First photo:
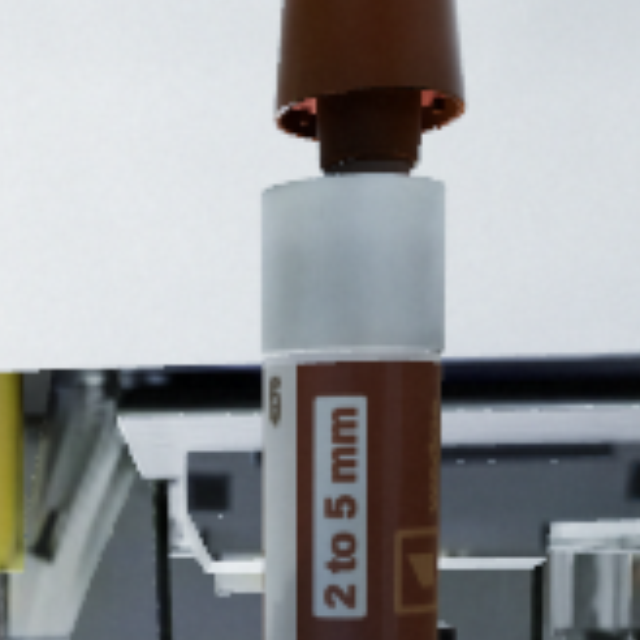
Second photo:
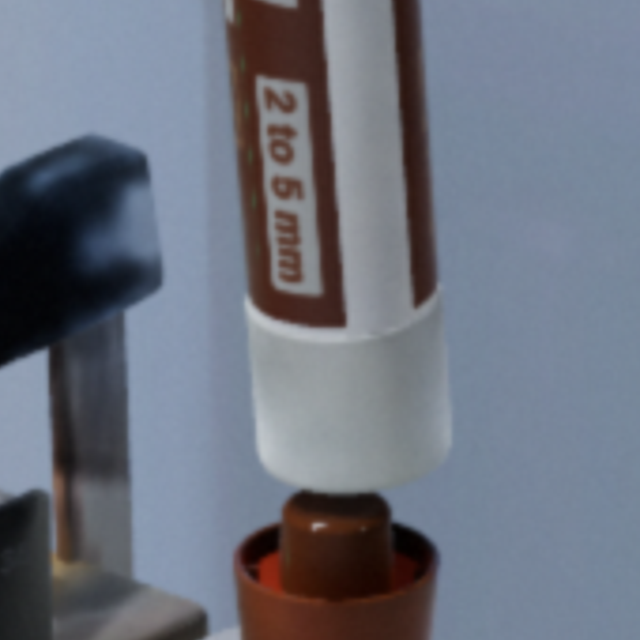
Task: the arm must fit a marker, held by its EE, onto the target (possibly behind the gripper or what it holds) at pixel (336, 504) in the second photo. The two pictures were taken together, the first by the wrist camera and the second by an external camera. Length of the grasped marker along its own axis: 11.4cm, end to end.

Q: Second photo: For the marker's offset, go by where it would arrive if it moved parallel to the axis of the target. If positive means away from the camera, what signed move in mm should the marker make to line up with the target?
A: -5.7 mm

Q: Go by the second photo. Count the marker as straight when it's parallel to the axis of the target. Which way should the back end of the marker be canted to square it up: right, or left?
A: It should be canted right.

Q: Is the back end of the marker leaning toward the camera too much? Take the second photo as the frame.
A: Yes

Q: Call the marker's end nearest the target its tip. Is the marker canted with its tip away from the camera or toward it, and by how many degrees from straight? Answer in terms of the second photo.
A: Tip away from the camera, 4°

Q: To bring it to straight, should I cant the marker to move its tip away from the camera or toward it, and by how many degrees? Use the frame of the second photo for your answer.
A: Tip toward the camera, 4°

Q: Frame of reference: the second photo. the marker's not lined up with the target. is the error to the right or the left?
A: to the right
